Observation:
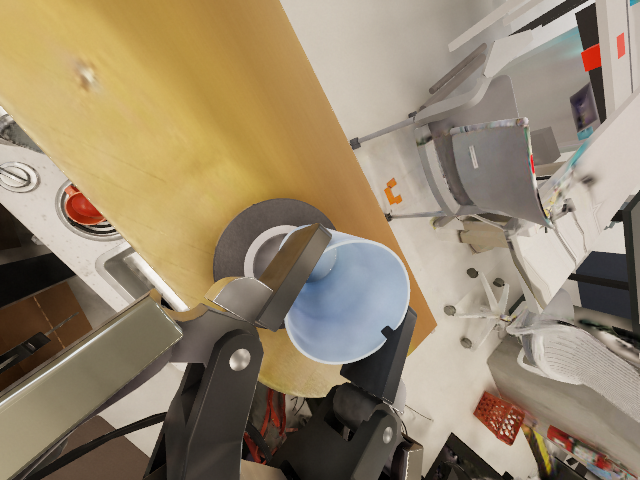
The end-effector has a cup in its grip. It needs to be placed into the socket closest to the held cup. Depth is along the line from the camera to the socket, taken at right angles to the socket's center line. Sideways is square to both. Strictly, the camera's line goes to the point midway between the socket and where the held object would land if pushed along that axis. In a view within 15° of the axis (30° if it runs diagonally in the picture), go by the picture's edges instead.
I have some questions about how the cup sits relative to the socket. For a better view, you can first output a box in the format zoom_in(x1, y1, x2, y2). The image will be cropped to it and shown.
zoom_in(230, 140, 420, 330)
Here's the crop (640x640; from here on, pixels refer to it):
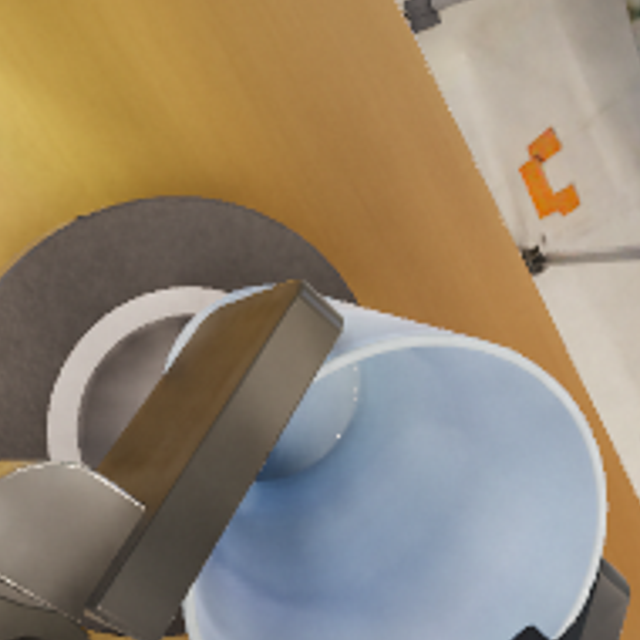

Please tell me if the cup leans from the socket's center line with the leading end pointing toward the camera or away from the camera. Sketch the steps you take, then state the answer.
If it were straight, the cup would be seen about 23° from end-on
It's seen about 22° from end-on
Its tail end leans 23 - 22 = 1° toward the camera, so its leading end points away from the camera
Answer: away

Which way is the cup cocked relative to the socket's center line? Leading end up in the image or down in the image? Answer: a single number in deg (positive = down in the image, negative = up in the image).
-9

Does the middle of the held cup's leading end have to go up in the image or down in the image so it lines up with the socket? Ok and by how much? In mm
down, 13.0 mm

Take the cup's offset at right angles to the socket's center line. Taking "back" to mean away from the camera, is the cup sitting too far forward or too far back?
too far back

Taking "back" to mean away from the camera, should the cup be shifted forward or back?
forward
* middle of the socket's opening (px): [188, 422]
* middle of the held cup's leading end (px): [264, 386]
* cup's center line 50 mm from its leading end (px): [361, 496]
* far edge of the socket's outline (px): [273, 469]
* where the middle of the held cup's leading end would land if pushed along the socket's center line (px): [245, 377]
